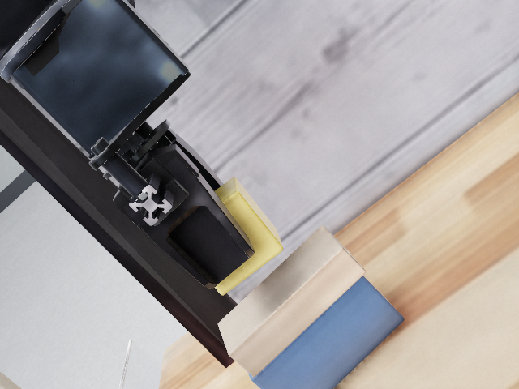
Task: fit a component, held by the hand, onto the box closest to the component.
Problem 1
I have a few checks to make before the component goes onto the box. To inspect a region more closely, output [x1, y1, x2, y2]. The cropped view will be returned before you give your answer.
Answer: [160, 149, 400, 389]
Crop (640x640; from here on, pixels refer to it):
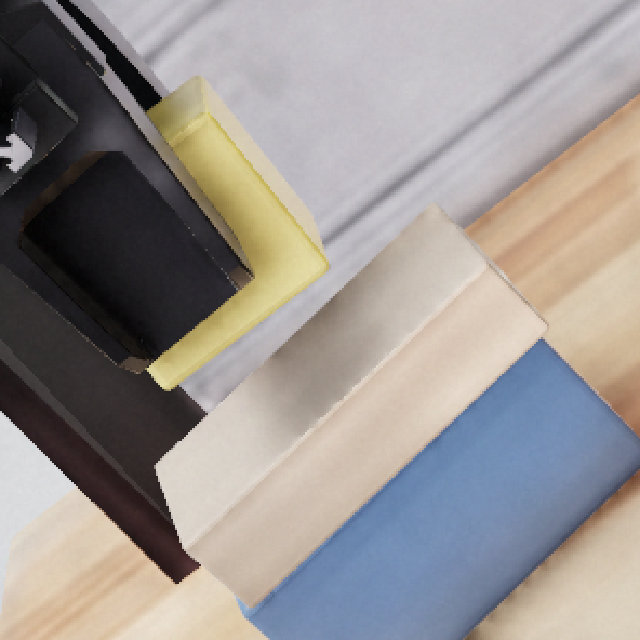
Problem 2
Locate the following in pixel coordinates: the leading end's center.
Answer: [243, 303]
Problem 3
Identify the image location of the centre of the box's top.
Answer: [311, 367]
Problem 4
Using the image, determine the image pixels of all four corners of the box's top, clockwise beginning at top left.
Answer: [151, 465], [432, 198], [487, 260], [181, 550]
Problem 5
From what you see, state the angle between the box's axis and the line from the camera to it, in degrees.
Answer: 65°
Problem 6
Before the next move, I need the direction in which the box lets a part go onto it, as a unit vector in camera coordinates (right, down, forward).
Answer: [0.66, 0.67, 0.33]
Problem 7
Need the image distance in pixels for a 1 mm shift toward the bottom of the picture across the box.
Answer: 6.8
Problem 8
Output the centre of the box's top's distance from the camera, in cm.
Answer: 32.3 cm
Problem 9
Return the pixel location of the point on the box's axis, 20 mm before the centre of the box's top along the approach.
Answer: [220, 279]
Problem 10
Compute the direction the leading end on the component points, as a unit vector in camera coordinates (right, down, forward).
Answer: [0.60, 0.77, 0.22]
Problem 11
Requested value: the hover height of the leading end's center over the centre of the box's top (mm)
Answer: 14.8 mm
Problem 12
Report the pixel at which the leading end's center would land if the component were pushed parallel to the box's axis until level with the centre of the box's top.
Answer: [311, 367]
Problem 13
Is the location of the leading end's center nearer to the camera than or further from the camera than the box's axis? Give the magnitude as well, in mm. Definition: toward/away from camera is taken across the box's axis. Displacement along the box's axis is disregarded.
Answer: Further, 0.2 mm
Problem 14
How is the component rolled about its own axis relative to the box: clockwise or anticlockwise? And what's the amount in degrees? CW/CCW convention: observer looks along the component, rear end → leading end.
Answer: Clockwise, 3°
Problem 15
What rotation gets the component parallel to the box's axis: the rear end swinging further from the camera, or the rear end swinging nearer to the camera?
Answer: Nearer
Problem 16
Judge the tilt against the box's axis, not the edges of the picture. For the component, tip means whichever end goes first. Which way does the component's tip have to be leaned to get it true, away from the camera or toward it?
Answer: Away
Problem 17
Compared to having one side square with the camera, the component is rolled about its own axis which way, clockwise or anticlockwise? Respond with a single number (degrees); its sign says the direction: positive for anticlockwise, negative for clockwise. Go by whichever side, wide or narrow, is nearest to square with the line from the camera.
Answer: -8
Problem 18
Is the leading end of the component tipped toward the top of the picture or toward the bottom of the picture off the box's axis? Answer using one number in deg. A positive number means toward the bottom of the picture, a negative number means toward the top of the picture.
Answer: 7
